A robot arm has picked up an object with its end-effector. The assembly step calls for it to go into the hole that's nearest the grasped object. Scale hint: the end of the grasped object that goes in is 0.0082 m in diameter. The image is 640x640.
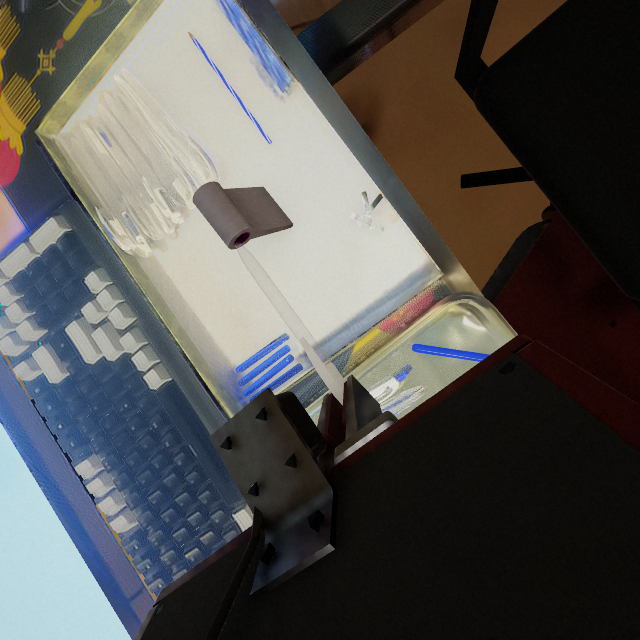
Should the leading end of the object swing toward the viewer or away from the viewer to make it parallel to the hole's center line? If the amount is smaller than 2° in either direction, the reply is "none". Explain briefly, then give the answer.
If it were straight, the object would be seen about 68° from end-on
It's seen about 57° from end-on
Its back end leans 68 - 57 = 11° toward the viewer, so its leading end points away from the viewer
Final answer: Toward

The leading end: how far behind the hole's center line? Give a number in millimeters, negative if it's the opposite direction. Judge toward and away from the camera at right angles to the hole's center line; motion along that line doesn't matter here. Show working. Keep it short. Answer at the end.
Leading end at [237, 244], hole at [242, 238]
Gap along the axis ≈ 2.5 mm
Pushed straight in, it lands at [235, 241]
Its miss has a component of 2.0 px toward the viewer
Scale that way ≈ 0.61 px/mm
Offset = 2.0 / 0.61 = 3.3 mm
Final answer: -3.3

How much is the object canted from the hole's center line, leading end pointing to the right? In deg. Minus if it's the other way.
+2
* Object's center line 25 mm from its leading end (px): [257, 272]
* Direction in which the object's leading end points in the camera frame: [-0.58, -0.77, 0.26]
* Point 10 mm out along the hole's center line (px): [250, 250]
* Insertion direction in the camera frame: [-0.62, -0.78, 0.08]
